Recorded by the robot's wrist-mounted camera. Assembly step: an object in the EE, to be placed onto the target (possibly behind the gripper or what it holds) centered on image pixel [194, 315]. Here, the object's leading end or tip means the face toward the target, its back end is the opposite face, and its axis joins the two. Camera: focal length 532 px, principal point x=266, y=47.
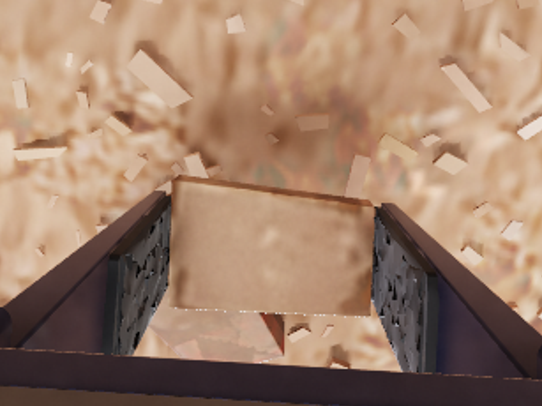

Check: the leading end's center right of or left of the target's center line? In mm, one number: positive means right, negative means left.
+19.1
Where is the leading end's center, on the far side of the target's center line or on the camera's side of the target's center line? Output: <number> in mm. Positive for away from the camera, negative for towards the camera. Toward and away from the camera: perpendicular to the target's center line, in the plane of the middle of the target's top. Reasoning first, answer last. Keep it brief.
Leading end at x=271, y=238, target at x=194, y=315
Gap along the axis ≈ 5.9 mm
Pushed straight on, it lands at x=272, y=226
Its miss has a component of 99.6 px towards the camera
Scale that way ≈ 2.74 px/mm
Offset = 99.6 / 2.74 = 36.4 mm
Answer: -36.4
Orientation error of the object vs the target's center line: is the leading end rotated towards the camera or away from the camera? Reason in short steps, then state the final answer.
If it were straight, the object would be seen about 37° from end-on
It's seen about 16° from end-on
Its back end leans 37 - 16 = 21° towards the camera, so its leading end points away from the camera
Answer: away
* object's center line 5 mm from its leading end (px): x=271, y=244
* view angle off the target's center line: 45 degrees
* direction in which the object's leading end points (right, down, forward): [0.02, 0.07, 1.00]
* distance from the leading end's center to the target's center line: 41.1 mm
